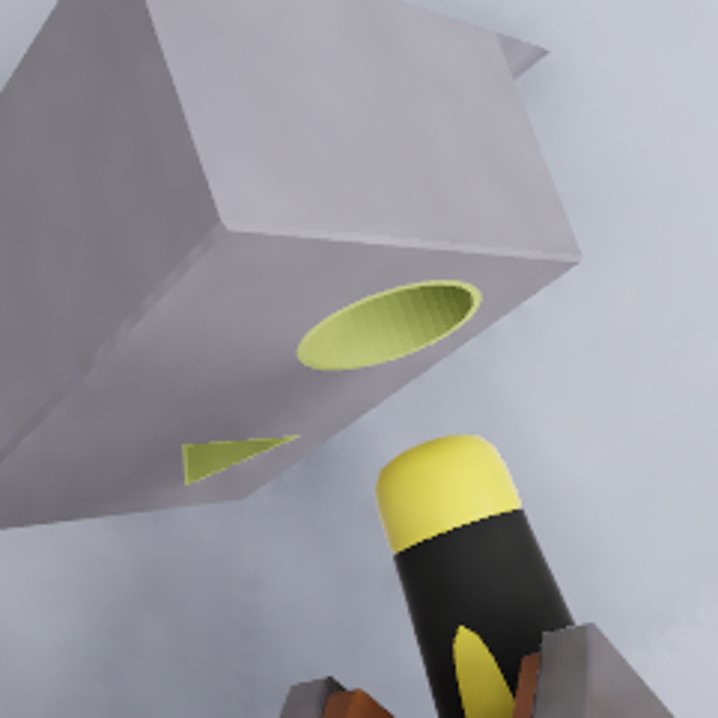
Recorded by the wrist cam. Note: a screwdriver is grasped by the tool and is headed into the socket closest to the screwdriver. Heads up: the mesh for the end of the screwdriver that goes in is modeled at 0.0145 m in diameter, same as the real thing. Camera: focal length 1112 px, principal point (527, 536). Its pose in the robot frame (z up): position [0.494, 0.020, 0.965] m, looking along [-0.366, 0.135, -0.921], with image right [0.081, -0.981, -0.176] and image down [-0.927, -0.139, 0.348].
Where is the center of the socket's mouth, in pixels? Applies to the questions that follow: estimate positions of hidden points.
(390, 327)

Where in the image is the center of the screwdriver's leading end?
(425, 445)

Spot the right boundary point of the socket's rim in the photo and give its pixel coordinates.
(473, 299)

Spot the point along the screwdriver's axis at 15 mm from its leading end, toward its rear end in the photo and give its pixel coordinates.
(478, 588)

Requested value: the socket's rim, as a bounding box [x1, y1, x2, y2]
[305, 284, 473, 366]

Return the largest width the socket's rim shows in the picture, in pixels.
176

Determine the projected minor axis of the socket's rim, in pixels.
61

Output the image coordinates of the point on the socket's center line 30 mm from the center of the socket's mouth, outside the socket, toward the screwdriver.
(492, 609)

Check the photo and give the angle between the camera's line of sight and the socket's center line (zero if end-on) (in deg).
70

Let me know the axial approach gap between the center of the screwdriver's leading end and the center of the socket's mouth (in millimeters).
12.5

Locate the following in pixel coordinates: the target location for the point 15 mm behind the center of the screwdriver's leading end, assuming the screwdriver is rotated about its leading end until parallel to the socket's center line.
(477, 588)

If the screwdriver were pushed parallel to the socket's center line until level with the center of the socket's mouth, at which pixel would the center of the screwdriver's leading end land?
(384, 330)

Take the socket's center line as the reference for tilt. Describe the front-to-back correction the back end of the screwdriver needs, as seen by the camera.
Leaning toward the camera

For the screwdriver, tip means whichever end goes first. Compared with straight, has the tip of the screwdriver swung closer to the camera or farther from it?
closer

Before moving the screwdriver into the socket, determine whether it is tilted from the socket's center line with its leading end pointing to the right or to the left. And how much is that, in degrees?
0 deg

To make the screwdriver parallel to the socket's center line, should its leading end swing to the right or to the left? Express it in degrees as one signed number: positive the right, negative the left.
0

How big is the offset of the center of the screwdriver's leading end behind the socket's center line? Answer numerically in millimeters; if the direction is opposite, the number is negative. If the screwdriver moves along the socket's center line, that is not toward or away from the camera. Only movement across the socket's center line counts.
0.1

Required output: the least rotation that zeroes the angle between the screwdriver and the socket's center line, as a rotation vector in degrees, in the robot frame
[-2, 3, 1]

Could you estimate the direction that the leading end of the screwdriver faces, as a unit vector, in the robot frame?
[0.81, 0.48, -0.33]

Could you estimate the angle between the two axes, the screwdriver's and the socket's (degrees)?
4
